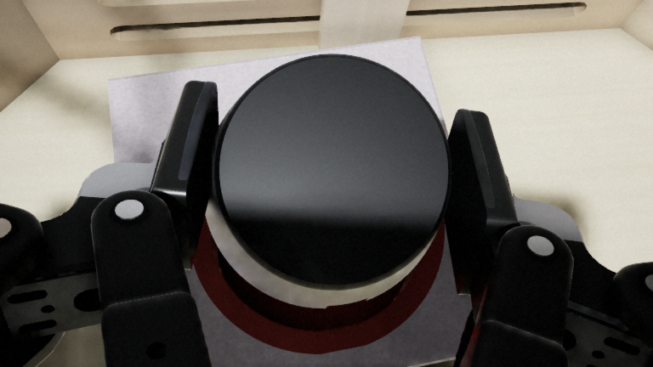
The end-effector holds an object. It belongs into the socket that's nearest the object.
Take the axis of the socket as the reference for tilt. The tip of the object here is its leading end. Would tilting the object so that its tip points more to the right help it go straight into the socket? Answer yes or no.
yes
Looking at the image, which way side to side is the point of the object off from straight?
Left
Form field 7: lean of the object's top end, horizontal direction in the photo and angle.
Right, 2°
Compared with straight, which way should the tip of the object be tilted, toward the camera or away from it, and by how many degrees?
Toward the camera, 15°
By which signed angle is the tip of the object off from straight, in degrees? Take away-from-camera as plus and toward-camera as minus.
+15°
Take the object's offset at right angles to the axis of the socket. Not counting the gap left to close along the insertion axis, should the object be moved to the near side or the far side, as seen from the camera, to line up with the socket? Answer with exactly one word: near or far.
far
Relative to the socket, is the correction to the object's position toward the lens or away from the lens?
Away from the lens
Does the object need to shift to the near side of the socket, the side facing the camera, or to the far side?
far
